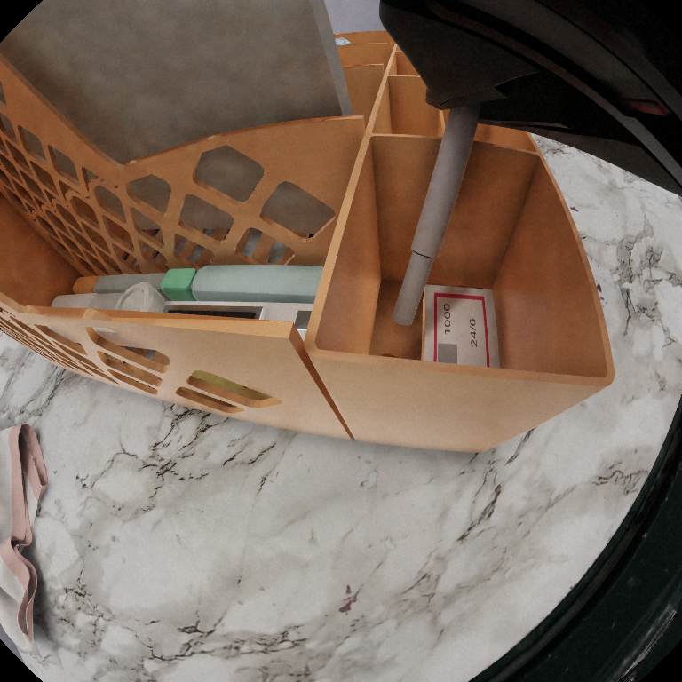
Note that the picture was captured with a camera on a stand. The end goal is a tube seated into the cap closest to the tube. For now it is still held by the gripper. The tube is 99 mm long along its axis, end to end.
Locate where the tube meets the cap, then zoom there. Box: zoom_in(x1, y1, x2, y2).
zoom_in(320, 210, 490, 380)
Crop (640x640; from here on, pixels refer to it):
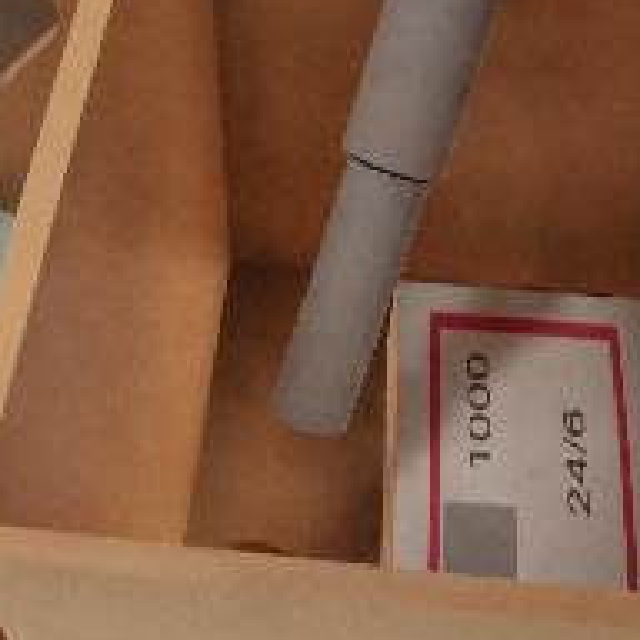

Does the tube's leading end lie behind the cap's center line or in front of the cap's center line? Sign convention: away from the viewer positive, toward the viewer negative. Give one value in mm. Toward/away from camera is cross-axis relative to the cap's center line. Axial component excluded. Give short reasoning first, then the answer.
Leading end at (307, 415), cap at (274, 561)
Gap along the axis ≈ 14.2 mm
Pushed straight in, it lands at (267, 547)
Its miss has a component of 11.2 px away from the viewer
Scale that way ≈ 3.61 px/mm
Offset = 11.2 / 3.61 = 3.1 mm
=> 3.1

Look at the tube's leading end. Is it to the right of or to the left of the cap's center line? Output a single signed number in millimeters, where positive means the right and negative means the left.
-1.1

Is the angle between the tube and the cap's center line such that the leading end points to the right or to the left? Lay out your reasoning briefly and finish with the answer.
Leading end at (307, 415)
30 mm back along its center line: (406, 119)
If it were straight, that would be at (393, 113)
The difference has a component of 13.7 px to the right
At about 11.13 px/mm, that's 13.7 / 11.13 = 1.2 mm
Its tail end leans asin(1.2 / 30) = 2° that way, so its leading end points to the left
=> left

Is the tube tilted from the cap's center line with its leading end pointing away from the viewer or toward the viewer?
away

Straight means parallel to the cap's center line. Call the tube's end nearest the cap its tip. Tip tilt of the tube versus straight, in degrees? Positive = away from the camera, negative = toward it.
+9°
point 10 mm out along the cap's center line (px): (304, 467)
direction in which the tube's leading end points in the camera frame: [-0.22, 0.84, 0.49]
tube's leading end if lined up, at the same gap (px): (316, 426)
